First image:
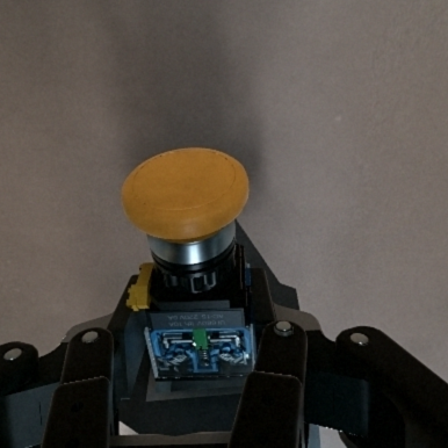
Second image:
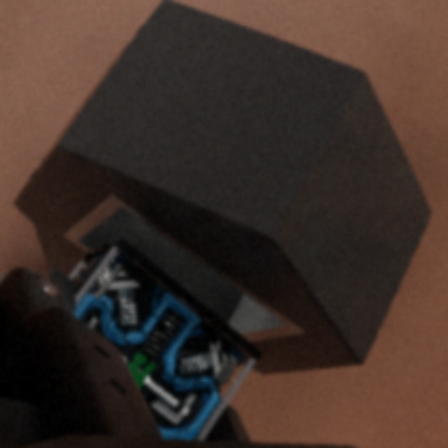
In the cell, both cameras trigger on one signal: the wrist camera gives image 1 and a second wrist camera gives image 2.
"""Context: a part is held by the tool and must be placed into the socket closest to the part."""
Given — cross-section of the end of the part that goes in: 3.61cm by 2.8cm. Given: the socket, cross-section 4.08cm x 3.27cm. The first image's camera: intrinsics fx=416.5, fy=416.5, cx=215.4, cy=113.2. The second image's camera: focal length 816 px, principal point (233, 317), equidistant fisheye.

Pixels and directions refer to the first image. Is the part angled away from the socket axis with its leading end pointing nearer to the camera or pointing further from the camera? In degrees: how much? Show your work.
If it were straight, the part would be seen about 33° from end-on
It's seen about 36° from end-on
Its tail end leans 36 - 33 = 3° further from the camera, so its leading end points nearer to the camera
So: 3° nearer
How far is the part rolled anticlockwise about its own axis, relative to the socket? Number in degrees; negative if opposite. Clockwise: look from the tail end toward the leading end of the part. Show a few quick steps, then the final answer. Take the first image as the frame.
Across its leading end, its midline runs from (161, 345) to (255, 342)
Matched to the socket, that would run from (161, 345) to (254, 341)
So it's rolled about 1° clockwise
So: -1
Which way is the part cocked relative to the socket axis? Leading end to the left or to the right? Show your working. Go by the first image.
Leading end at (207, 343)
50 mm back along its center line: (193, 244)
If it were straight, that would be at (180, 253)
The difference has a component of 14.8 px to the right
At about 3.1 px/mm, that's 14.8 / 3.1 = 4.8 mm
Its tail end leans asin(4.8 / 50) = 6° that way, so its leading end points to the left
So: Left
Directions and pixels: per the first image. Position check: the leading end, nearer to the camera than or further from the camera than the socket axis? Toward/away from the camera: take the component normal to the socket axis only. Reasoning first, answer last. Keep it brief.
The first image: leading end at (207, 343), socket at (210, 344)
The second image: leading end at (169, 300), socket at (176, 280)
Let g be the gap along the axis, d the offset away from the first image's camera, and s the offset to the right in the first image
s ≈ -1.0 mm
In the first image it looks 0.5 mm out along the axis: 0.54 g + 0.84 d = 0.5
In the second image it looks 4.2 mm out along the axis: 0.95 g + 0.32 d + 0.02 s = 4.2
Solving: g = 5.4 mm, d = -2.9 mm
So: Nearer
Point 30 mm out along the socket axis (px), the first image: (196, 295)
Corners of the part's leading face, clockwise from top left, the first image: (166, 313), (253, 310), (257, 379), (155, 381)
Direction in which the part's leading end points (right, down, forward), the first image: [0.09, 0.90, 0.43]
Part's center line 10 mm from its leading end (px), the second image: (141, 339)
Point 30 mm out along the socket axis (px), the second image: (105, 402)
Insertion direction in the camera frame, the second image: [0.45, -0.83, 0.32]
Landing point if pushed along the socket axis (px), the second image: (182, 278)
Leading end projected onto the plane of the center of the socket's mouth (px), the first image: (210, 352)
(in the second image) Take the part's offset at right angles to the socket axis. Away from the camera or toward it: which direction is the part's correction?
Away from the camera.
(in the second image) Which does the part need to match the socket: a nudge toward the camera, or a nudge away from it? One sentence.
It needs a nudge away from the camera.
